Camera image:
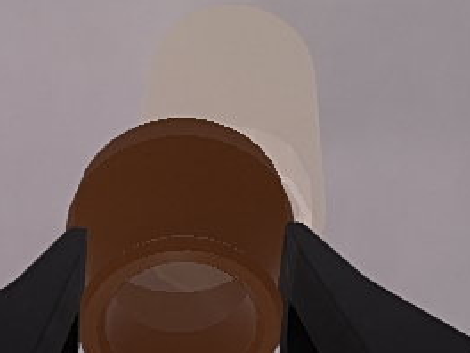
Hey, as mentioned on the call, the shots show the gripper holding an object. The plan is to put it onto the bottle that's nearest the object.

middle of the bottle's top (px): x=223, y=229
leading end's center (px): x=180, y=208
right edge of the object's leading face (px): x=284, y=211
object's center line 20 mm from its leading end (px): x=181, y=275
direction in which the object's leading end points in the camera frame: [-0.08, -0.41, 0.91]
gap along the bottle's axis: 11 mm
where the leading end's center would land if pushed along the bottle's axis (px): x=184, y=177

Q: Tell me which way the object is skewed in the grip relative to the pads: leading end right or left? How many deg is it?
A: 1 deg left

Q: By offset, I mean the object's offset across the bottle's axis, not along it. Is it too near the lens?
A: Yes

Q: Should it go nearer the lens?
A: No

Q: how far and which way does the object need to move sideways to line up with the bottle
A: 9 mm right

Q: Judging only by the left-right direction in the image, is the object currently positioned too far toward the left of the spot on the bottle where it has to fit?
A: Yes
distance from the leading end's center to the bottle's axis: 14 mm
